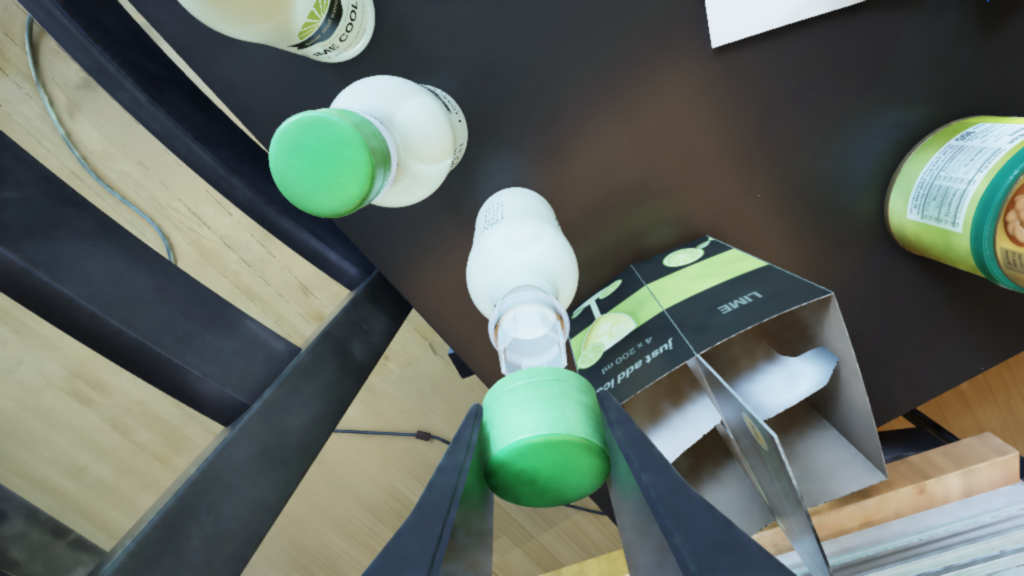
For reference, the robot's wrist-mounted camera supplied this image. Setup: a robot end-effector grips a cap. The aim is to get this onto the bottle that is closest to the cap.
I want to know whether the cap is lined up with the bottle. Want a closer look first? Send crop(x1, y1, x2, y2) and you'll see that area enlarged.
crop(430, 280, 710, 560)
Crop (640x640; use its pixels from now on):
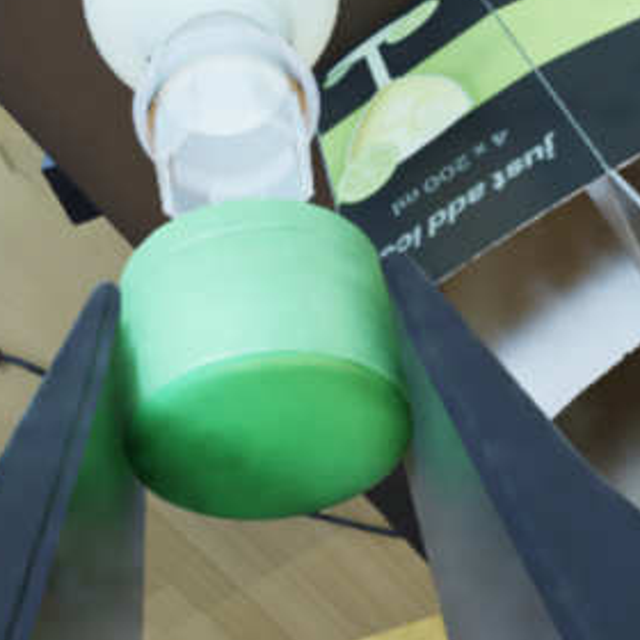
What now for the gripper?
Tilt the cap's tail end 13.6 degrees towards the camera, pivoting on its leading end. Move the cap 4.6 mm away from the camera. Then push it straight on.
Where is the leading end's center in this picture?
(250, 291)
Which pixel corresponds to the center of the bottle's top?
(235, 175)
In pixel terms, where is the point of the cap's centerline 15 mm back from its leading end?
(268, 429)
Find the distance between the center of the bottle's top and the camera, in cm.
13.2 cm
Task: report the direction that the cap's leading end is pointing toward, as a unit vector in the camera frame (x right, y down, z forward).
[-0.05, -0.57, 0.82]
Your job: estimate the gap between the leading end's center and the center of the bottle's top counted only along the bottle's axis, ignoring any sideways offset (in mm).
29.9 mm
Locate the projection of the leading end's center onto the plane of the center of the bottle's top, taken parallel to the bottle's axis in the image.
(231, 143)
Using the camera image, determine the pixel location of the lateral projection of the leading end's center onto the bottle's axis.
(254, 329)
